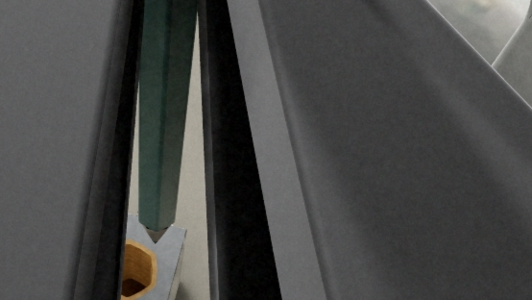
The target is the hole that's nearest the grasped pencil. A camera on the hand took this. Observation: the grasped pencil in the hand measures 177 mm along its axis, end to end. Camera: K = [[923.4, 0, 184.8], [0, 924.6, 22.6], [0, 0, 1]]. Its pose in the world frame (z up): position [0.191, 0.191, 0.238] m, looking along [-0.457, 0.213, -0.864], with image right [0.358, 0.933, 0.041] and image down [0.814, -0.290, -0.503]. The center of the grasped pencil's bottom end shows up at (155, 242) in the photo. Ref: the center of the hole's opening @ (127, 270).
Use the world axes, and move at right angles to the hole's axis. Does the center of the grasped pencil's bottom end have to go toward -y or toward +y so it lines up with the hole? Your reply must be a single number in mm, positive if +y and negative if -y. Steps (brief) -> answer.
Move to the right ≈ -6.1 mm, along [0.36, 0.93, 0.00]
Move toward the bottom of the picture ≈ -4.7 mm, along [0.93, -0.36, 0.00]
y: -6.1 × 0.93 + -4.7 × -0.36 = -4.0 mm
Answer: -4.0

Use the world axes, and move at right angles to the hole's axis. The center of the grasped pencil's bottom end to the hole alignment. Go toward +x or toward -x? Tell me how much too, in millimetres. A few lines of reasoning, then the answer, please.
Move to the right ≈ -6.1 mm, along [0.36, 0.93, 0.00]
Move toward the bottom of the picture ≈ -4.7 mm, along [0.93, -0.36, 0.00]
x: -6.1 × 0.36 + -4.7 × 0.93 = -6.6 mm
Answer: 6.6 mm -x

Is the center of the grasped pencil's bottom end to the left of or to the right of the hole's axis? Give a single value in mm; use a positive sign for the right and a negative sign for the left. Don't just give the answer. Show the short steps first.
Lower end at (155, 242), hole at (127, 270)
Gap along the axis ≈ 37.6 mm
Pushed straight in, it lands at (153, 290)
Its miss has a component of 25.7 px to the right
Scale that way ≈ 4.24 px/mm
Offset = 25.7 / 4.24 = 6.1 mm
Answer: 6.1

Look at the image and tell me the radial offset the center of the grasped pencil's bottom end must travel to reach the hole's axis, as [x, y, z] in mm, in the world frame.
[-6.6, -4.0, 0.0]

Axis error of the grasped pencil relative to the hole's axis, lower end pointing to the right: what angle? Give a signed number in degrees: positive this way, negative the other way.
0

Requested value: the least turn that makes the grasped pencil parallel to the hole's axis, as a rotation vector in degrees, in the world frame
[0, 1, 0]

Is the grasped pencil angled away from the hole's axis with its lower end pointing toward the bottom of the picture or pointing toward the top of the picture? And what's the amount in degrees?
1° down

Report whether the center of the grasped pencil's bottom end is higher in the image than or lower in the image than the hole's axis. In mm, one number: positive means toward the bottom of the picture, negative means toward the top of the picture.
4.7

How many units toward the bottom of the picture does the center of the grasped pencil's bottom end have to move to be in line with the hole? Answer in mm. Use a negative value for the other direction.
-4.7
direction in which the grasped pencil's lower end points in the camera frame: [-0.04, 0.51, 0.86]
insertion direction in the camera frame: [-0.04, 0.50, 0.86]
